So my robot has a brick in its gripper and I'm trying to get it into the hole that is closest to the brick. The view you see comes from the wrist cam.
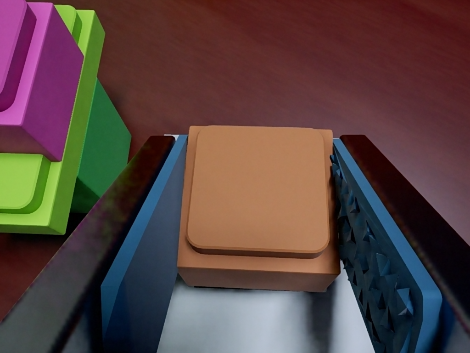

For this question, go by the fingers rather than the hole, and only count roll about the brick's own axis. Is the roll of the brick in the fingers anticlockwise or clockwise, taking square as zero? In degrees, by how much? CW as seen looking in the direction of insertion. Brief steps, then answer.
Across its leading end, its midline runs from (193, 221) to (321, 226)
Square in the fingers, that would run from (193, 223) to (321, 223)
So it's rolled about 2° clockwise
=> 2° clockwise

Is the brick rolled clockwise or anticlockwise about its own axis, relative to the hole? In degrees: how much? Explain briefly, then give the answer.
Across its leading end, its midline runs from (193, 221) to (321, 226)
Matched to the hole, that would run from (193, 221) to (321, 225)
So it's rolled about 1° clockwise
=> 1° clockwise

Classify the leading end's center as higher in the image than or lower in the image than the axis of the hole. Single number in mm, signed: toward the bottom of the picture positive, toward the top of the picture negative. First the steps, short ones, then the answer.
Leading end at (256, 223), hole at (257, 221)
Gap along the axis ≈ 6.6 mm
Pushed straight in, it lands at (256, 229)
Its miss has a component of 8.3 px toward the bottom of the picture
Scale that way ≈ 3.71 px/mm
Offset = 8.3 / 3.71 = 2.2 mm
=> 2.2

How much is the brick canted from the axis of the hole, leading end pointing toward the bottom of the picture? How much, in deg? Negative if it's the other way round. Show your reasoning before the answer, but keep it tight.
Leading end at (256, 223)
20 mm back along its center line: (258, 191)
If it were straight, that would be at (259, 198)
The difference has a component of 7.3 px toward the top of the picture
At about 4.71 px/mm, that's 7.3 / 4.71 = 1.5 mm
Its rear end leans asin(1.5 / 20) = 4° that way, so its leading end points toward the bottom of the picture
=> 4
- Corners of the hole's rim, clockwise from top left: (196, 159), (321, 162), (326, 292), (186, 287)
